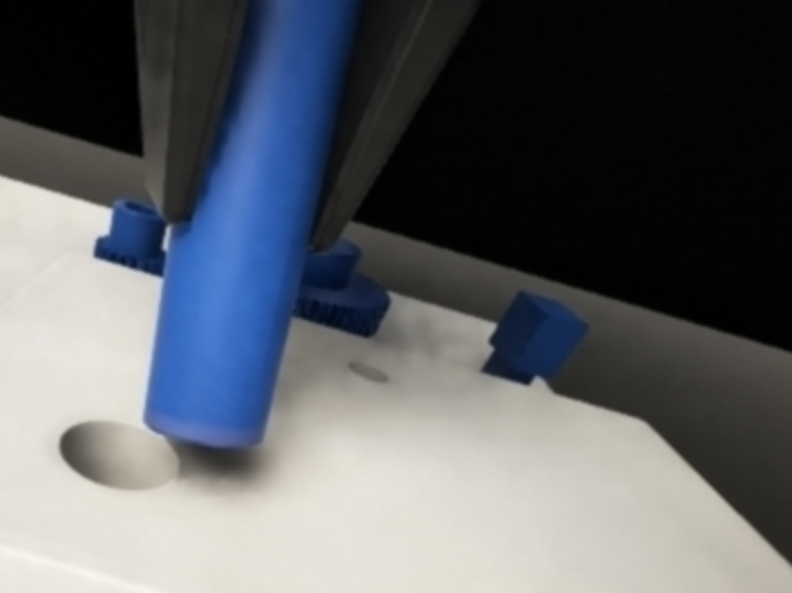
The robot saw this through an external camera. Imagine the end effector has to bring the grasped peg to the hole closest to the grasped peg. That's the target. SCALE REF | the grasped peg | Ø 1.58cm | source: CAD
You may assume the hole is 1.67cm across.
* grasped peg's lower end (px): [202, 433]
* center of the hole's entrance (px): [120, 452]
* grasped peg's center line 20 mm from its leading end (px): [233, 264]
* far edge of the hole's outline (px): [130, 423]
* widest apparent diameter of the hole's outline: 120 px
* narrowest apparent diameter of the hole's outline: 66 px
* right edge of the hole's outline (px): [178, 468]
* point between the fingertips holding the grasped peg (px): [229, 220]
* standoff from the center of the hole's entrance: 8 mm
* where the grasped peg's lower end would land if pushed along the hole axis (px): [186, 481]
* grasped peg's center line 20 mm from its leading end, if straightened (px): [253, 274]
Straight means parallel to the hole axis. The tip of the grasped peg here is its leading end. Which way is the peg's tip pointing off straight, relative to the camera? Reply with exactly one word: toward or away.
toward
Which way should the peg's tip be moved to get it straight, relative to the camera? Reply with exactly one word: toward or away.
away
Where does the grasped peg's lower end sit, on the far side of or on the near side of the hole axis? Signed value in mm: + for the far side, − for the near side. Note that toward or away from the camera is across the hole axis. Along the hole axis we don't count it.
-3
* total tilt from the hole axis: 20°
